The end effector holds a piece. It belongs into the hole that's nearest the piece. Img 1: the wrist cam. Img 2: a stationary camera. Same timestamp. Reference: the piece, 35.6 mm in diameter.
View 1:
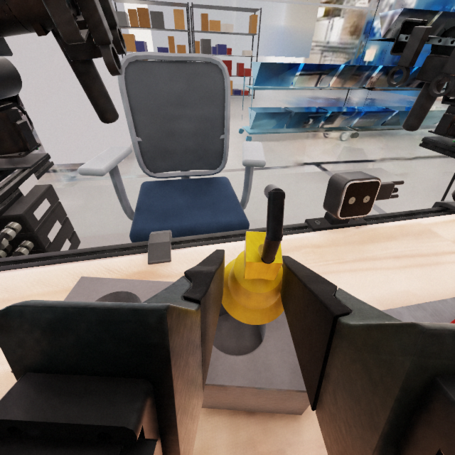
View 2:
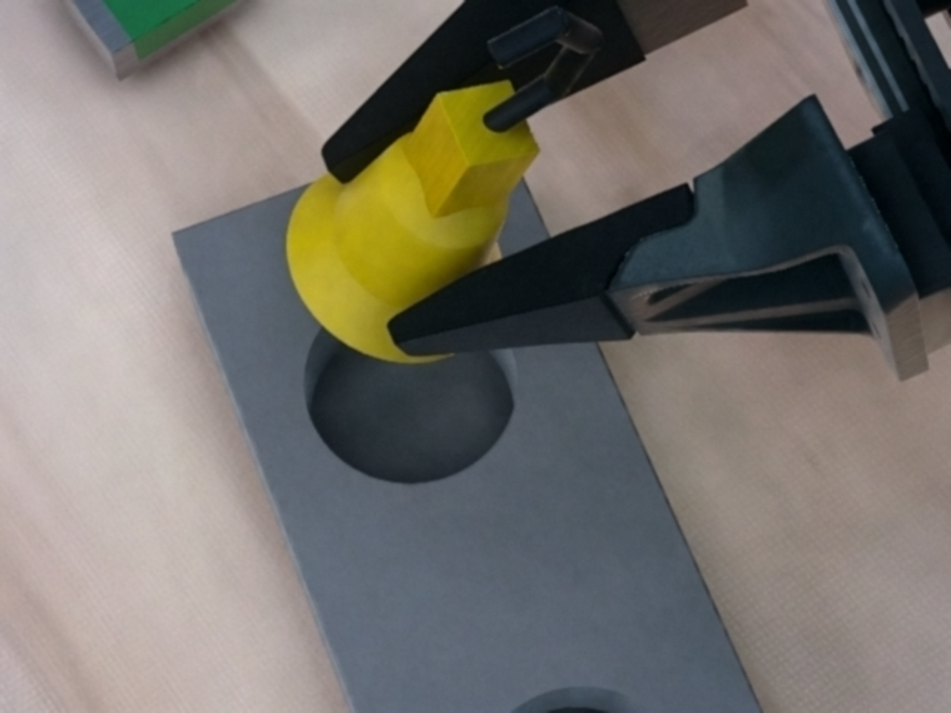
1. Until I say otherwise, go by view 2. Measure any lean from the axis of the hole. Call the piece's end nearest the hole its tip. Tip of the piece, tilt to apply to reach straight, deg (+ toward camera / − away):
-5°
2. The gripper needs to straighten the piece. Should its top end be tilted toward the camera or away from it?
toward
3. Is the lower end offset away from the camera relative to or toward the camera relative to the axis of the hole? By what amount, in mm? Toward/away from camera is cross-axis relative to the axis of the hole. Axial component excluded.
away, 7.2 mm
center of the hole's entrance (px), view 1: (235, 323)
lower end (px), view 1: (253, 286)
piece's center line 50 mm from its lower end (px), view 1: (266, 235)
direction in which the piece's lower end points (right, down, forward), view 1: [0.02, 0.54, 0.84]
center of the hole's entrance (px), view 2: (410, 380)
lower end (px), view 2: (396, 259)
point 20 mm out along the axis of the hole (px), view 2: (408, 341)
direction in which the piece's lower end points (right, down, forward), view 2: [-0.33, 0.41, 0.85]
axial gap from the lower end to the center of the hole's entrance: 37.8 mm
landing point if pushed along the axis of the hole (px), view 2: (401, 342)
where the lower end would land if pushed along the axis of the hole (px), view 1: (247, 326)
